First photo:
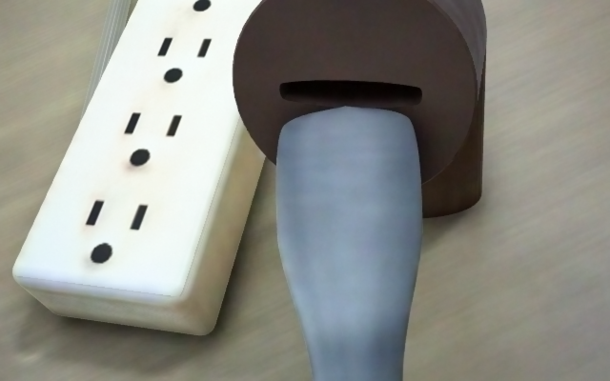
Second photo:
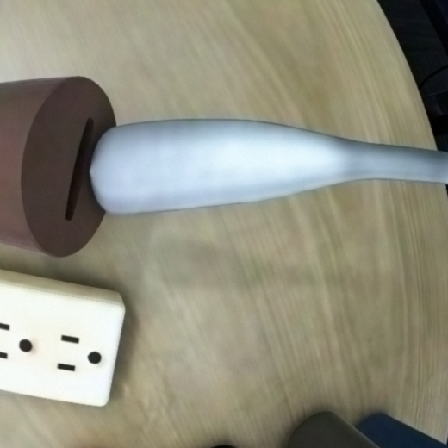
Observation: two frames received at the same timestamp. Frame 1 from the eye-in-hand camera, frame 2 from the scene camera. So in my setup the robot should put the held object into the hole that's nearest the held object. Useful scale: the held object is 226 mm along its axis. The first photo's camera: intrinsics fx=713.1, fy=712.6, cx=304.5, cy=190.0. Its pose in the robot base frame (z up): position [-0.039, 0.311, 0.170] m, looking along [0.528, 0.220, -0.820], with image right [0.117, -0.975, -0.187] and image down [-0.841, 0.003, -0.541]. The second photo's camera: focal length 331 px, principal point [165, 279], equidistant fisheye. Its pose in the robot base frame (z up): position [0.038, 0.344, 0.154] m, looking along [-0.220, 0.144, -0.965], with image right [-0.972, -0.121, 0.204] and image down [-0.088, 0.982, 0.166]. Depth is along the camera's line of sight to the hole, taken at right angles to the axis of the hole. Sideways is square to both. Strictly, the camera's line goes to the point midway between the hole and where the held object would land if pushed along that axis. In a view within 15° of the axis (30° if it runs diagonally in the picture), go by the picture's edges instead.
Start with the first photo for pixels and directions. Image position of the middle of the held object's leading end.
[346, 110]

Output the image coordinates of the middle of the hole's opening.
[349, 94]

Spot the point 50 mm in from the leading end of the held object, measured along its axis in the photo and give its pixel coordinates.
[348, 301]

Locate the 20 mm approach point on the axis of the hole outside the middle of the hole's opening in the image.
[322, 147]

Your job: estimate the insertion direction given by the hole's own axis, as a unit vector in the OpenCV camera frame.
[0.26, -0.52, 0.81]

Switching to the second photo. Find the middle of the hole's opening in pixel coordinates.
[79, 168]

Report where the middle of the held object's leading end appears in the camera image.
[90, 171]

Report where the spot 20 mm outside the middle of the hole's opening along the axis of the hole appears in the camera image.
[158, 178]

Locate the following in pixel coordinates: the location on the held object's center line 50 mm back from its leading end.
[302, 163]

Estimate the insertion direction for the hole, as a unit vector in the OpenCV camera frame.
[-0.95, -0.22, 0.21]

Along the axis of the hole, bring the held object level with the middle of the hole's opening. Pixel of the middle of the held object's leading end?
[83, 170]

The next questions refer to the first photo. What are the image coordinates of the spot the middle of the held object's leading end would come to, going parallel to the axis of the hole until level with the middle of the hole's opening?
[349, 105]

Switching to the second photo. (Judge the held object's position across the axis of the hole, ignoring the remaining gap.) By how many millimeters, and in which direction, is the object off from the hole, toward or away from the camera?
2 mm away from the camera

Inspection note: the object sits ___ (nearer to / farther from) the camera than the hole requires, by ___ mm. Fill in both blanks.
Farther from, 2 mm

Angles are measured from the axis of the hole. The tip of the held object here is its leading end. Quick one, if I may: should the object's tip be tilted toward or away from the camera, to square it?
Away

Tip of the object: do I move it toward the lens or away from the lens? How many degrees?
Away from the lens, 4°

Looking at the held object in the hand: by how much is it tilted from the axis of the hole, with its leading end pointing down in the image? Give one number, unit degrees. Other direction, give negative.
12

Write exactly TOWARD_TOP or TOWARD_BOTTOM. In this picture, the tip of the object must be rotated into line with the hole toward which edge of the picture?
TOWARD_TOP
